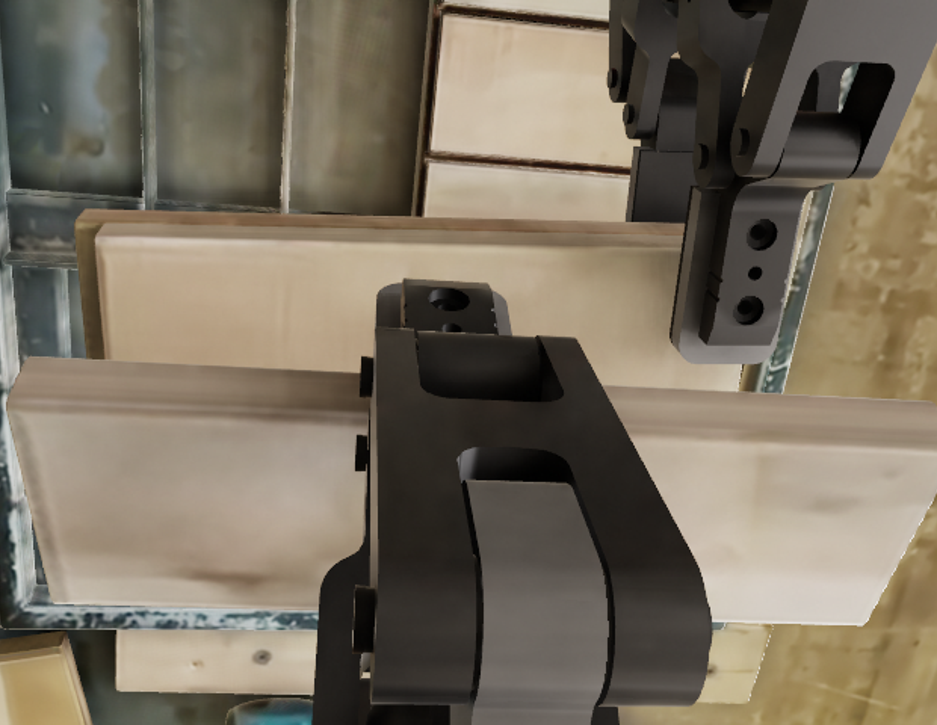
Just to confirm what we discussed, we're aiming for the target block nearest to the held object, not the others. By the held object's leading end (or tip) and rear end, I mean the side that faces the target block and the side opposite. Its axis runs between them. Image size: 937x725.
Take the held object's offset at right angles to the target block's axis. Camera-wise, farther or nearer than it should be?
Farther
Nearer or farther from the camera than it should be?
farther
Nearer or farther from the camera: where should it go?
nearer
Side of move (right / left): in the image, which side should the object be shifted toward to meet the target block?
Left
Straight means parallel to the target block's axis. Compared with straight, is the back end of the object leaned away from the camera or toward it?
Away from the camera
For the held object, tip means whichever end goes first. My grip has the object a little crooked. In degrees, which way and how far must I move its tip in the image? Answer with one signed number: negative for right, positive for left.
8°
